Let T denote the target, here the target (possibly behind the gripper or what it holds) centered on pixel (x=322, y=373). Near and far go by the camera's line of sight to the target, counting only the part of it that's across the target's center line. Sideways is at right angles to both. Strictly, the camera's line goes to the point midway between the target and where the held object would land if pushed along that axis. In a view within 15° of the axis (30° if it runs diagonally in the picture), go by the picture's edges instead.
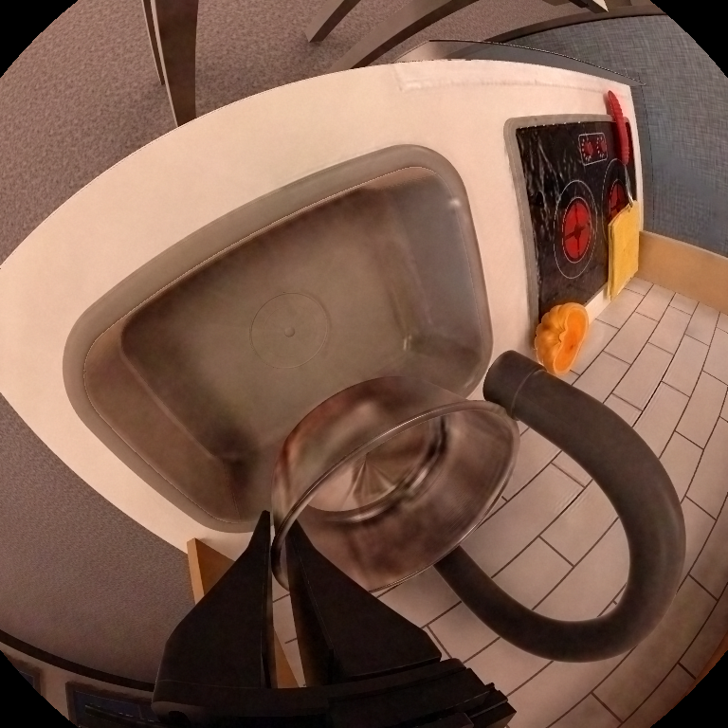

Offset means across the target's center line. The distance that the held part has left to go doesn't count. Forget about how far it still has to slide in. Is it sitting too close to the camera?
No
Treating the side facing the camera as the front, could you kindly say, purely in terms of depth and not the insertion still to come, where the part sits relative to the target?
Behind it
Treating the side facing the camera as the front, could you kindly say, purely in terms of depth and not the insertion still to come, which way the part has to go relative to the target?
Toward the front
